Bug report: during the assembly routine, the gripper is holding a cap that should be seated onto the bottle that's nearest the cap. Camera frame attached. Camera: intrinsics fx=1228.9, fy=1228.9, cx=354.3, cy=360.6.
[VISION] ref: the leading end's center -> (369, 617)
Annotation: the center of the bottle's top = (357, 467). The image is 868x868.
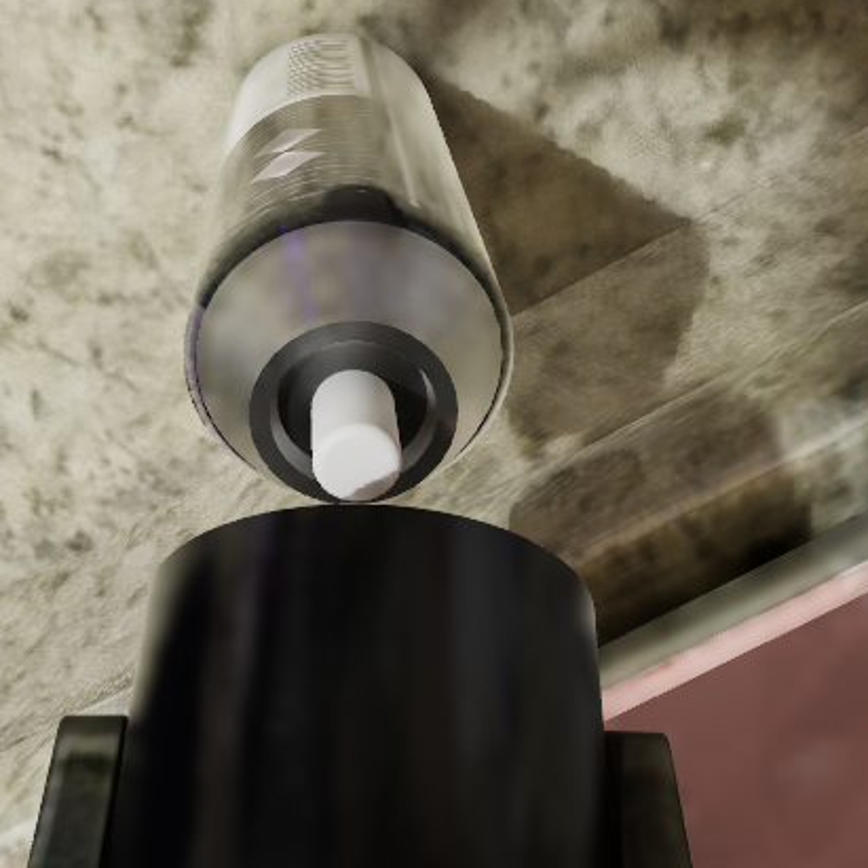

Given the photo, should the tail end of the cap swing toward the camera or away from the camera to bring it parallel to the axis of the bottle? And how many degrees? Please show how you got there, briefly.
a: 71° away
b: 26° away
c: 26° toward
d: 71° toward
If it were straight, the cap would be seen about 38° from end-on
It's seen about 64° from end-on
Its tail end leans 64 - 38 = 26° away from the camera, so its leading end points toward the camera
Answer: c

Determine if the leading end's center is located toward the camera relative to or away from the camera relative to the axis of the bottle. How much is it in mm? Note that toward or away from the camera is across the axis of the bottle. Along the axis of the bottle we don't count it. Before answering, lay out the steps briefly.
Leading end at (369, 617), bottle at (357, 467)
Gap along the axis ≈ 24.9 mm
Pushed straight on, it lands at (360, 501)
Its miss has a component of 34.1 px away from the camera
Scale that way ≈ 6.37 px/mm
Offset = 34.1 / 6.37 = 5.4 mm
Answer: 5.4 mm away

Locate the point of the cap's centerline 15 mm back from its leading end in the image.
(365, 743)

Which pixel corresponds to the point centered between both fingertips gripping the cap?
(361, 741)

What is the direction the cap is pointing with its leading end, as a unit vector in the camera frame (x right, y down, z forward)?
[0.04, -0.79, 0.62]

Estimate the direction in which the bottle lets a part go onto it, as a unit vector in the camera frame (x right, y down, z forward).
[-0.04, -0.44, 0.90]

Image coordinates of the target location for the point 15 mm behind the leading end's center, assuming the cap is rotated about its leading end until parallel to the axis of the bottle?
(376, 706)

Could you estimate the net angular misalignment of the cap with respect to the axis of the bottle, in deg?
26

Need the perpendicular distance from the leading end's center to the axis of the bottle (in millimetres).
5.4
